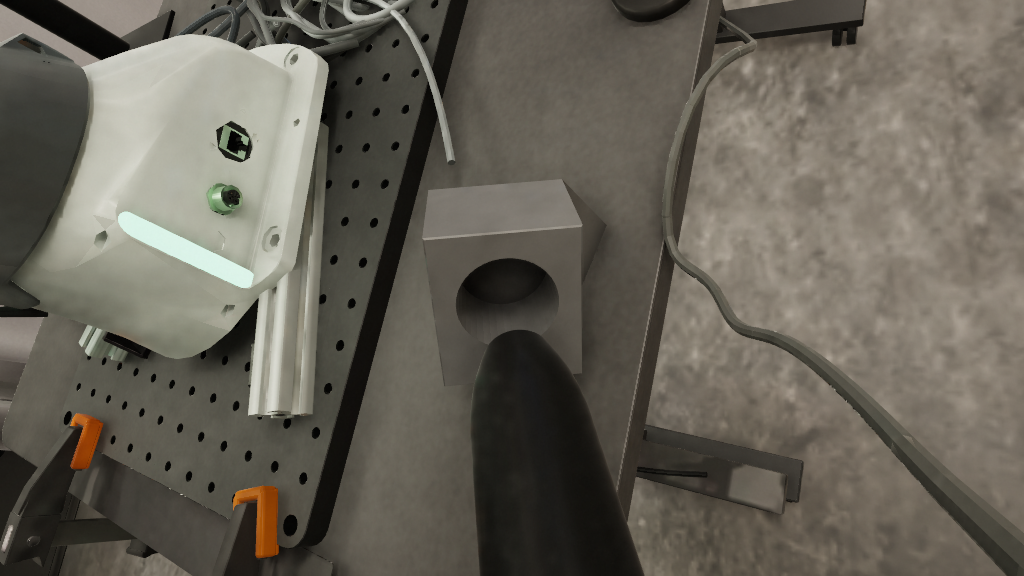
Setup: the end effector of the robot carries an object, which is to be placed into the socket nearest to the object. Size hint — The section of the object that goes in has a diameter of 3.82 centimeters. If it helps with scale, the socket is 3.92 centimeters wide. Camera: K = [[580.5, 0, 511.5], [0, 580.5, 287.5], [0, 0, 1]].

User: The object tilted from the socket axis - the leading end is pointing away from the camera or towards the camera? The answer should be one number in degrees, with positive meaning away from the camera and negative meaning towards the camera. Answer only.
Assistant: -2
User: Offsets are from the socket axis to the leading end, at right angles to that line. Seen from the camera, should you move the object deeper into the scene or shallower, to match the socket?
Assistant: Shallower
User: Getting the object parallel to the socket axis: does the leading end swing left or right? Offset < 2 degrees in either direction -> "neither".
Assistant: neither
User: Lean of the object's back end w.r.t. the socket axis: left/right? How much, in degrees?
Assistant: 1 degree right
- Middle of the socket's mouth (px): (507, 304)
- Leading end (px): (517, 354)
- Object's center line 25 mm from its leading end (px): (525, 400)
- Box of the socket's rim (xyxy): [455, 258, 558, 346]
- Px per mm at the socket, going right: 2.6
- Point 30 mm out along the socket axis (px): (514, 351)
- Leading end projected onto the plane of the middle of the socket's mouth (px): (514, 336)
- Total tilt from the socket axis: 2 degrees
